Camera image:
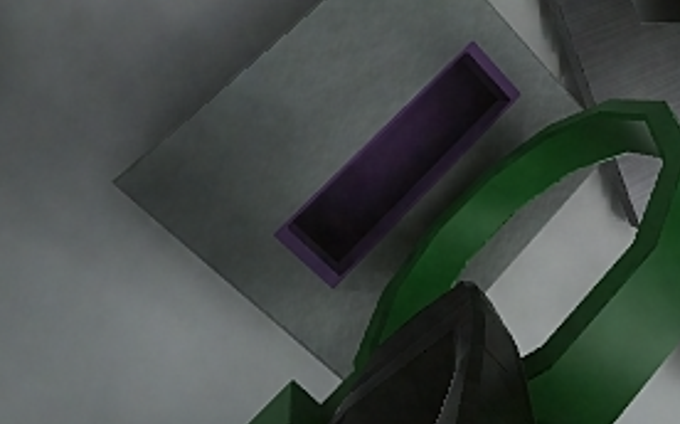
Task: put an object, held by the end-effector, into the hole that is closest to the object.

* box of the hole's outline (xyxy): [285, 50, 511, 276]

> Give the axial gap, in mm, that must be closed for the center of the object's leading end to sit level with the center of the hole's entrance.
Can't tell exactly when looking along the axis: probably 1 to 16 mm. A look from the side would settle it.
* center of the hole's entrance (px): (405, 159)

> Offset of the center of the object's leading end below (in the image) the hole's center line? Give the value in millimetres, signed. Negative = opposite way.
13.8
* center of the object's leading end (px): (473, 214)

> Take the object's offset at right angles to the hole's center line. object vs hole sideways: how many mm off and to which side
16.3 mm, right

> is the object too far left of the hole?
no
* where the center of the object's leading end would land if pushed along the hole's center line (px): (469, 211)
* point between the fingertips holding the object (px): (465, 378)

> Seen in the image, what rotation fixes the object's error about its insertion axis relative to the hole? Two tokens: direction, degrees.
anticlockwise 2

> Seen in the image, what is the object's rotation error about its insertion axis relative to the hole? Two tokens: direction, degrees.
clockwise 2
